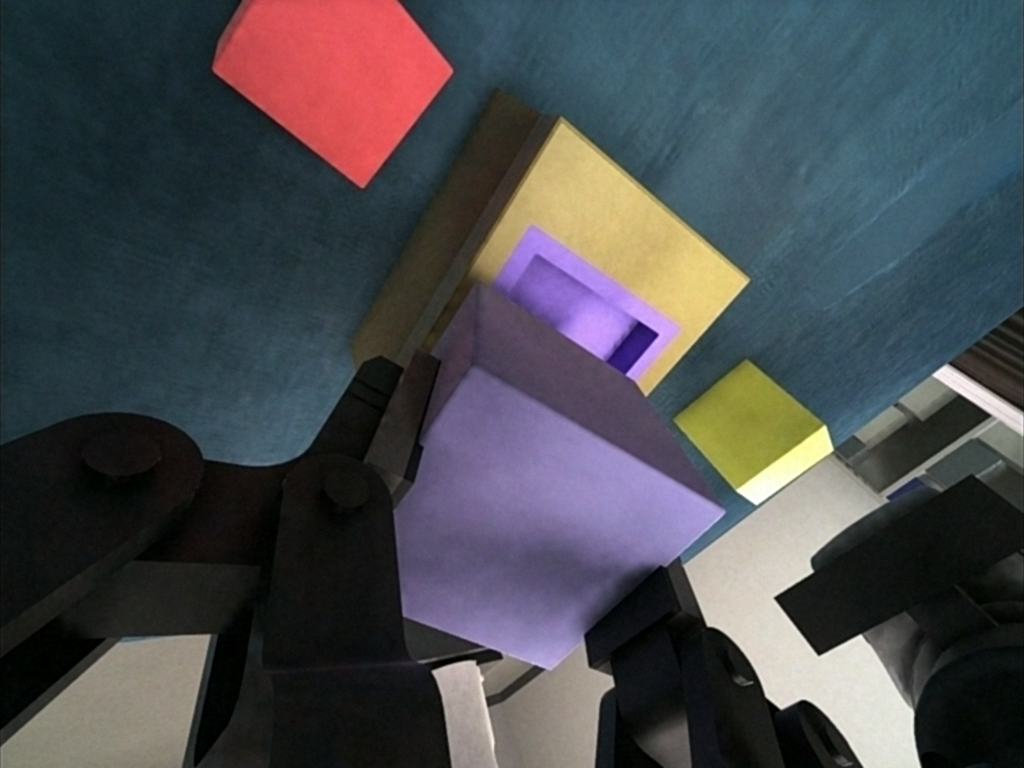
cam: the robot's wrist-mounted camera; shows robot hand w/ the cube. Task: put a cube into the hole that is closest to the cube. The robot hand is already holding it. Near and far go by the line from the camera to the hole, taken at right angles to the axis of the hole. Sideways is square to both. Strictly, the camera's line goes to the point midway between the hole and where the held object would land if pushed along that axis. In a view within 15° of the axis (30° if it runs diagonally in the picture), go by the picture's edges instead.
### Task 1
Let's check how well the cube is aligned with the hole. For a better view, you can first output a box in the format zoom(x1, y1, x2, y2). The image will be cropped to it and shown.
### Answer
zoom(150, 90, 720, 660)
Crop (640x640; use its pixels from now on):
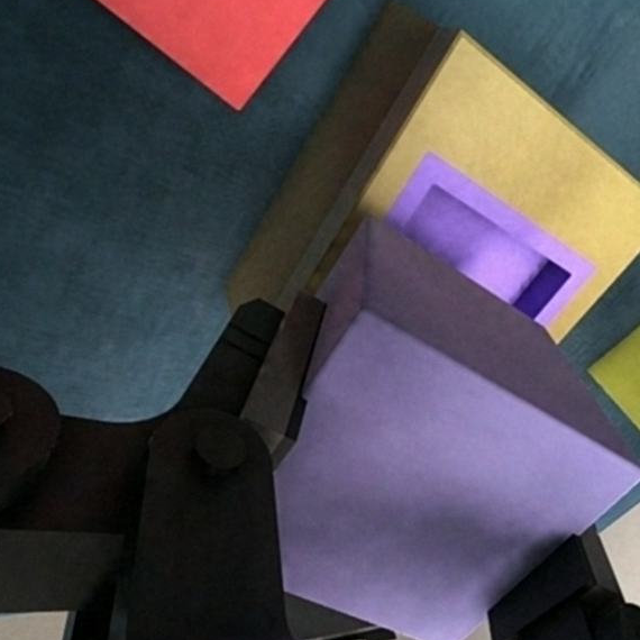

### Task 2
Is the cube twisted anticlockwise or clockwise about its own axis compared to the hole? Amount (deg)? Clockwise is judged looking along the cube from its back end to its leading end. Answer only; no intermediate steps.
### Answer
1 degree clockwise

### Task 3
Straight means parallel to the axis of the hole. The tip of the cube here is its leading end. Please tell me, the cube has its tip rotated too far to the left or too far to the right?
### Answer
Too far to the right.

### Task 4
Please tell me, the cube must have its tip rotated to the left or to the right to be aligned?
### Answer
To the left.

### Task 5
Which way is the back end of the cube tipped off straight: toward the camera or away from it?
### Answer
The back end is tipped toward the camera.

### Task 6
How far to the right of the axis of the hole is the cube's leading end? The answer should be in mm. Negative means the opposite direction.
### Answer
-17

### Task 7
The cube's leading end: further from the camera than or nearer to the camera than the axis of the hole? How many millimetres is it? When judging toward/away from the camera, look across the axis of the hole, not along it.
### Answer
7 mm nearer

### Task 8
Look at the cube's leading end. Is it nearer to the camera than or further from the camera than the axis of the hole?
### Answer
Nearer
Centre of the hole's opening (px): (452, 306)
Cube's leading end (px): (400, 355)
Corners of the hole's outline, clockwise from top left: (433, 182), (572, 274), (466, 398), (328, 339)
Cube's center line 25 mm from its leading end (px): (406, 417)
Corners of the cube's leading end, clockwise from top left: (368, 211), (545, 326), (425, 465), (259, 382)
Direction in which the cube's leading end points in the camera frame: [-0.06, -0.44, 0.89]
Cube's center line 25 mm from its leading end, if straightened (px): (424, 426)
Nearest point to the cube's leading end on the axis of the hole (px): (474, 346)
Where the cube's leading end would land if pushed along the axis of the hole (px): (387, 313)
